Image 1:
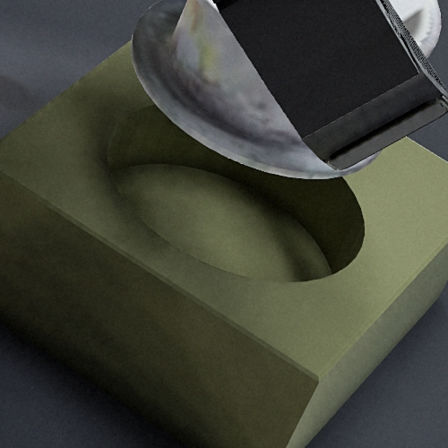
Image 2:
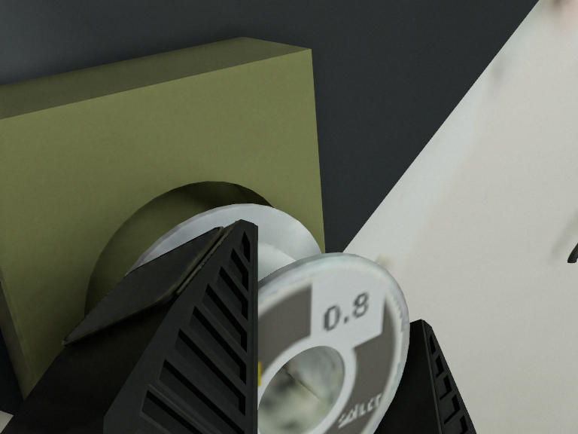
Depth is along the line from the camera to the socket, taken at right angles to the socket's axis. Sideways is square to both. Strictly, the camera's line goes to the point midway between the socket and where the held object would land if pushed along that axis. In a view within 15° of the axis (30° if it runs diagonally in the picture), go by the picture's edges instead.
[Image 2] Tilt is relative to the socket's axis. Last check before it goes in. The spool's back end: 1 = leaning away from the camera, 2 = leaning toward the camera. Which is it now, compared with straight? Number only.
1

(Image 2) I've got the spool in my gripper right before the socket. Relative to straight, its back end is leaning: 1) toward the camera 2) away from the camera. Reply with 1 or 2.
2

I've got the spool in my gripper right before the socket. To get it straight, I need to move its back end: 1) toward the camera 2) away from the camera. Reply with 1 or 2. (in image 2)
1

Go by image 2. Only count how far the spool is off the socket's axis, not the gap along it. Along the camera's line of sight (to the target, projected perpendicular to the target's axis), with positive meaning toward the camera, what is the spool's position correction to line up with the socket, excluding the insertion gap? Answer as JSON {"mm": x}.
{"mm": -6}

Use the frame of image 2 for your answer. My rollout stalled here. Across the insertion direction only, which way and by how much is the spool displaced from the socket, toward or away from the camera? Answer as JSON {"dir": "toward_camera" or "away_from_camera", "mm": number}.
{"dir": "toward_camera", "mm": 6}
